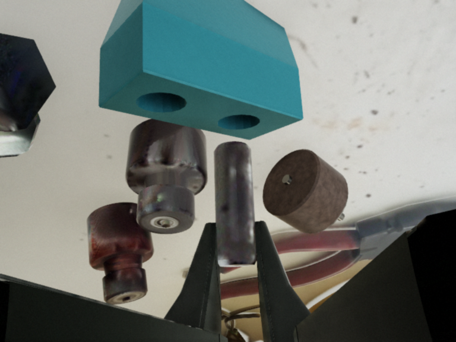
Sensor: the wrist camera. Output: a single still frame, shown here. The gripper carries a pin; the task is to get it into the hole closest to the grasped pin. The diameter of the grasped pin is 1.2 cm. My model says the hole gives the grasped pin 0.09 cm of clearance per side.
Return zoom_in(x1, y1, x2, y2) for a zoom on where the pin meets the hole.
zoom_in(110, 40, 360, 290)
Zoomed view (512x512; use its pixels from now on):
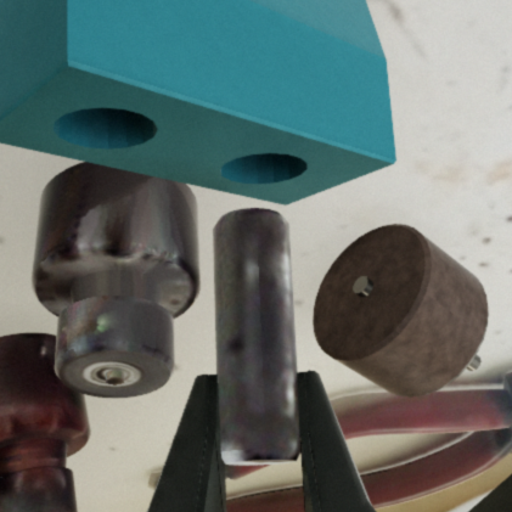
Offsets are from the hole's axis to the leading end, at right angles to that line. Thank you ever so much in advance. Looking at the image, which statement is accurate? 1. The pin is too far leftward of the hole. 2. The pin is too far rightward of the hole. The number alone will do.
1
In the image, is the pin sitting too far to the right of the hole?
No
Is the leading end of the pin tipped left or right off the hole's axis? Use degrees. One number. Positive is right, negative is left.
1
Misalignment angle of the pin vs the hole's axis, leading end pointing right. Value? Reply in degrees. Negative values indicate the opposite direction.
1
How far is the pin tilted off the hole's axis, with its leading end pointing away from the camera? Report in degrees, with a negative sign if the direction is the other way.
5
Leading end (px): [251, 220]
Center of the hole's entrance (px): [263, 169]
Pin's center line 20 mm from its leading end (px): [256, 343]
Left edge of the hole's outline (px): [219, 172]
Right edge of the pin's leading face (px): [289, 218]
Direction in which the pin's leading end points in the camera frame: [-0.04, -0.95, 0.31]
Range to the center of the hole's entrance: 12.7 cm
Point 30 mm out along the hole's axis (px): [275, 355]
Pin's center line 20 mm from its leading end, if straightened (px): [258, 345]
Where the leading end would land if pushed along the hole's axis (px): [248, 171]
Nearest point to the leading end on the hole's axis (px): [266, 218]
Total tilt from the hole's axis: 5 degrees
